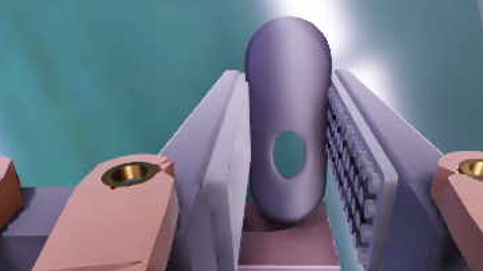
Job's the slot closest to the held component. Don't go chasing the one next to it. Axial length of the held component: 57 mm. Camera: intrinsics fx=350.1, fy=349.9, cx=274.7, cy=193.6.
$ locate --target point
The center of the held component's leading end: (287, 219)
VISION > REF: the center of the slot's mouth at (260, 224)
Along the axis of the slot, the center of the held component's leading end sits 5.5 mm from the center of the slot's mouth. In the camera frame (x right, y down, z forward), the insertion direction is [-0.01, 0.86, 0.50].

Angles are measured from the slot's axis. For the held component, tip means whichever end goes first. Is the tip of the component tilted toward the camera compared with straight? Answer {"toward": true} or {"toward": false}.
{"toward": true}
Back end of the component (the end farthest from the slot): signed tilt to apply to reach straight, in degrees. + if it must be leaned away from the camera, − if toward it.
-11°
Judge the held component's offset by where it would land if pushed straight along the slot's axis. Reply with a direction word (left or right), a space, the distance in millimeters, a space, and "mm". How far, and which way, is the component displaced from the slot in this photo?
right 8.9 mm
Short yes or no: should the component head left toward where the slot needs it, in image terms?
Yes
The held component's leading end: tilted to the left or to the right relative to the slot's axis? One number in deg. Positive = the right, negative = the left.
1
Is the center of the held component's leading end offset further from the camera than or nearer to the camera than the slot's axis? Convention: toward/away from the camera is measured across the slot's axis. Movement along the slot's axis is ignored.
nearer
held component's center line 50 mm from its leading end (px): (287, 46)
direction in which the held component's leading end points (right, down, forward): [0.01, 0.94, 0.34]
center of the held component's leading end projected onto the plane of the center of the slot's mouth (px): (287, 234)
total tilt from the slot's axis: 11°
